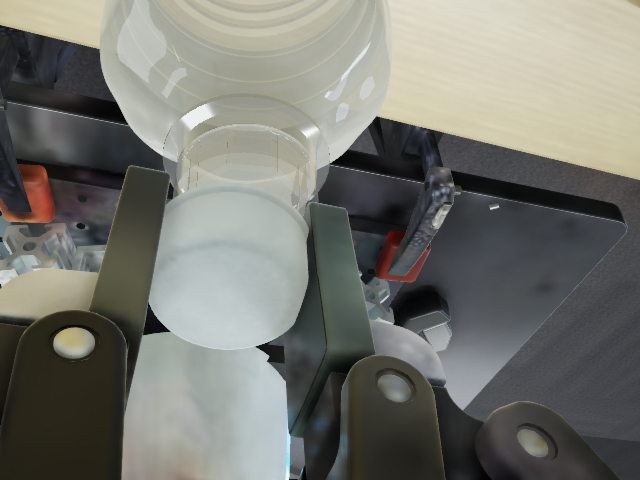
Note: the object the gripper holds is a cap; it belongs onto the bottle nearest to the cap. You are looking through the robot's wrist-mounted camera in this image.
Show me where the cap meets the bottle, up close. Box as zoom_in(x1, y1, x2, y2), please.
zoom_in(110, 130, 380, 400)
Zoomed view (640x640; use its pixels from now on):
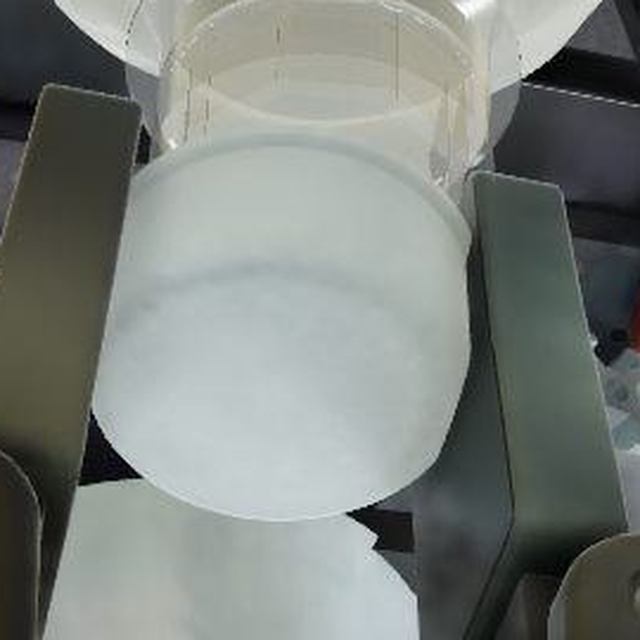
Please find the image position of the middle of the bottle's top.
(323, 185)
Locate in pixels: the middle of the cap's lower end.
(286, 285)
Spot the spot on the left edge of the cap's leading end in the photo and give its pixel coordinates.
(88, 278)
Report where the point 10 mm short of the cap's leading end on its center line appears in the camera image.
(282, 374)
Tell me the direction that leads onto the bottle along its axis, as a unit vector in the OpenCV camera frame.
[-0.06, -0.76, 0.65]
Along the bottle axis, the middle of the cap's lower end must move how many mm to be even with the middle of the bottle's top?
4 mm
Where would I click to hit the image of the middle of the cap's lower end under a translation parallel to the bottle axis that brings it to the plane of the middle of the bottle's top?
(288, 245)
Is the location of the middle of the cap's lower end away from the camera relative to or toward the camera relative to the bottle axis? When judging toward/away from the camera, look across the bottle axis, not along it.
Away
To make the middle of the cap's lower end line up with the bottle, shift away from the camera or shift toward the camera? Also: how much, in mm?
Toward, 7 mm
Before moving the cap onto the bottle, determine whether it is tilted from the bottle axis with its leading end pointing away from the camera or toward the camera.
Away
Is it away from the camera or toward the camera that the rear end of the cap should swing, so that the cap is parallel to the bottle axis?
Away
